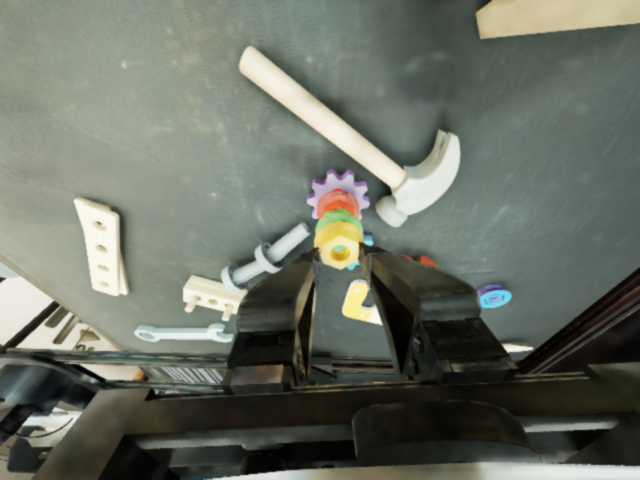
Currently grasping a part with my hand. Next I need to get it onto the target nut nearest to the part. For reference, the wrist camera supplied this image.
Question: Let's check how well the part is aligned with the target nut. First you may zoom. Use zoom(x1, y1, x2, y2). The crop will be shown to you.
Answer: zoom(270, 180, 370, 280)
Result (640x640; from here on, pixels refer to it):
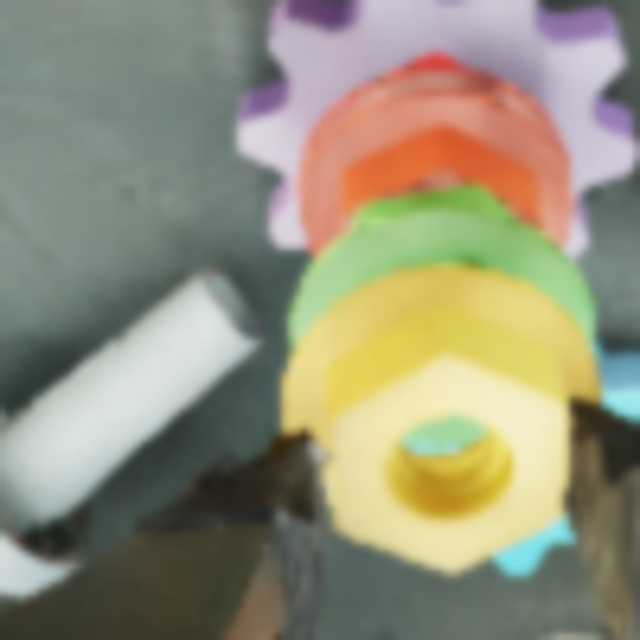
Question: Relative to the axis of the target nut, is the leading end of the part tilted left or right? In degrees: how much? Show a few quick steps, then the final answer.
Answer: Leading end at (439, 403)
10 mm back along its center line: (447, 456)
If it were straight, that would be at (441, 466)
The difference has a component of 6.6 px right
At about 9.76 px/mm, that's 6.6 / 9.76 = 0.7 mm
Its rear end leans asin(0.7 / 10) = 4° that way, so its leading end points left
So: left, 4°
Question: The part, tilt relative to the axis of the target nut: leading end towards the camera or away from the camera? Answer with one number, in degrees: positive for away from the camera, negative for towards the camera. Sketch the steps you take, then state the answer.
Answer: If it were straight, the part would be seen about 41° from end-on
It's seen about 33° from end-on
Its rear end leans 41 - 33 = 8° towards the camera, so its leading end points away from the camera
So: 8
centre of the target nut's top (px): (441, 339)
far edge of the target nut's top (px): (444, 451)
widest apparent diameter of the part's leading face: 319 px
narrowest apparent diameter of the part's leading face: 265 px
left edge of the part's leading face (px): (281, 412)
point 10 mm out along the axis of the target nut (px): (442, 396)
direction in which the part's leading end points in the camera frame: [-0.01, -0.53, 0.85]
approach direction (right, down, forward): [0.05, -0.64, 0.76]
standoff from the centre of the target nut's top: 10.8 mm
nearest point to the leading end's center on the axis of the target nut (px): (443, 400)
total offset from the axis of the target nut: 0.5 mm
